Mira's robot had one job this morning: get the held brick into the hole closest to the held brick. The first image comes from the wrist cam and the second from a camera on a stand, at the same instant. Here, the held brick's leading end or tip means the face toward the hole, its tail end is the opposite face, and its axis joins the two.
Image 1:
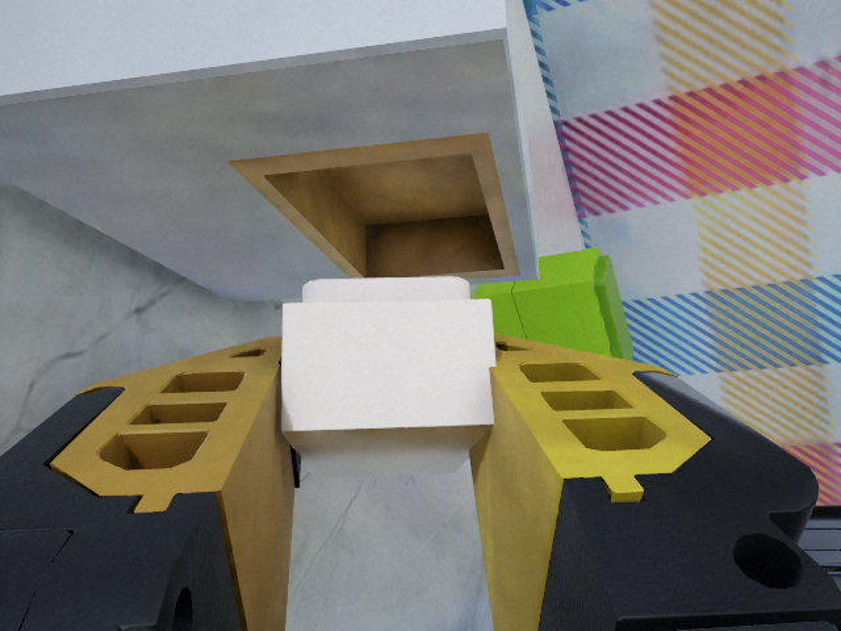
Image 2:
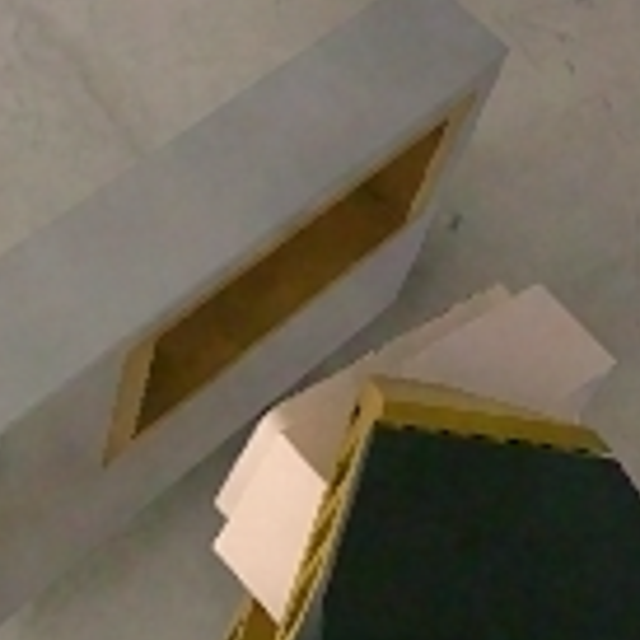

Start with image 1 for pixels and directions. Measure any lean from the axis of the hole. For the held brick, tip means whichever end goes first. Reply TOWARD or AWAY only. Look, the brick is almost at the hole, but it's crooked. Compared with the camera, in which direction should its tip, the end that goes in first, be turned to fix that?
TOWARD
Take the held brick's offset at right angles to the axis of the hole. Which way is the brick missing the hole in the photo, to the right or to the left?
It's missing it to the left.
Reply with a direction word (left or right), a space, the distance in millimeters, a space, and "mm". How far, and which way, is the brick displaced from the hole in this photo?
left 4.8 mm
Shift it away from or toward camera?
Away
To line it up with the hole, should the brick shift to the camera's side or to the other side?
the other side
